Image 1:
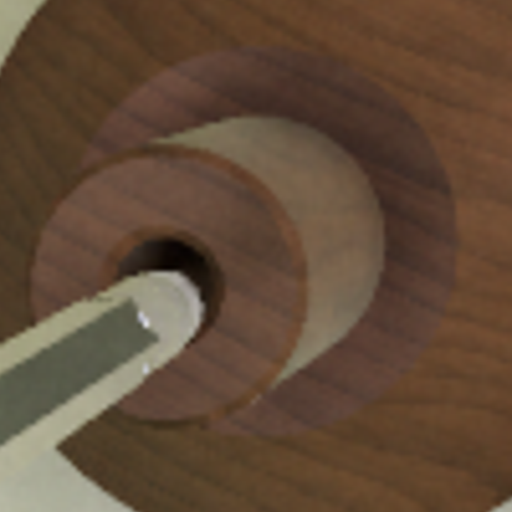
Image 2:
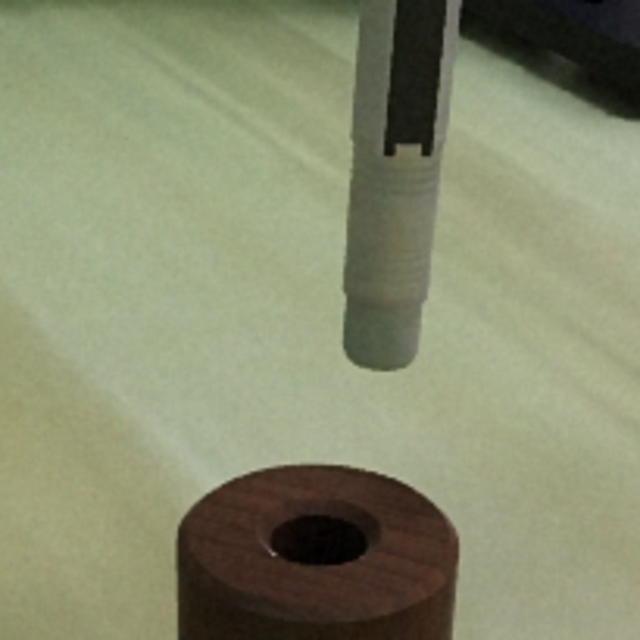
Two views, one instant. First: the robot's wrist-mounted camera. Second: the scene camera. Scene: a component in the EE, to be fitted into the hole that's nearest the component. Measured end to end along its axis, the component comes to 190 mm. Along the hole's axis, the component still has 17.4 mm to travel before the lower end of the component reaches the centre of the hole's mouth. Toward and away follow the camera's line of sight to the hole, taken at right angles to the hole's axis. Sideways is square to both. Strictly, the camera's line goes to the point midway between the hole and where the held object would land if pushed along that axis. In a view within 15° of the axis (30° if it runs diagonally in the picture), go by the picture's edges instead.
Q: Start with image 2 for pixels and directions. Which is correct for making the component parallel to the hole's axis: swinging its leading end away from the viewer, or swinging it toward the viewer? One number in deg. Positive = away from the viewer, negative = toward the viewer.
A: 0
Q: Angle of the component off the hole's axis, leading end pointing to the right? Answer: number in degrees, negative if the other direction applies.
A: -2
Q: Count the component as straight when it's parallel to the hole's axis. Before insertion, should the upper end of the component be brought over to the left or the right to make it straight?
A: left
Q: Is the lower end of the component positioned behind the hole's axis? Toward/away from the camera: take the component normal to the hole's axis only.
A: Yes
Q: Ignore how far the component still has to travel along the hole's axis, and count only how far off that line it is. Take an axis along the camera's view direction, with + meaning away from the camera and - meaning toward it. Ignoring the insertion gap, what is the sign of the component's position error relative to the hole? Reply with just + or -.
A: +
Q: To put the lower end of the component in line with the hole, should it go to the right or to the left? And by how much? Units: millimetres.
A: Left, 5 mm
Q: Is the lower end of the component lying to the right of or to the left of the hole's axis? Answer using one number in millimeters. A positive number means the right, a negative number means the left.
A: 5
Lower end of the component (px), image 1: (165, 308)
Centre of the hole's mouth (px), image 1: (160, 288)
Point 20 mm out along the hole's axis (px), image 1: (101, 317)
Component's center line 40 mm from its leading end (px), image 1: (42, 384)
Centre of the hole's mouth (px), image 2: (319, 530)
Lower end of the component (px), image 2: (379, 357)
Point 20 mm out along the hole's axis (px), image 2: (326, 334)
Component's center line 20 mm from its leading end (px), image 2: (398, 139)
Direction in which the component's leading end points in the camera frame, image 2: [-0.08, 0.85, 0.53]
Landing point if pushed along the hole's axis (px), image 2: (370, 526)
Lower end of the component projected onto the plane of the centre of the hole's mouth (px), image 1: (213, 283)
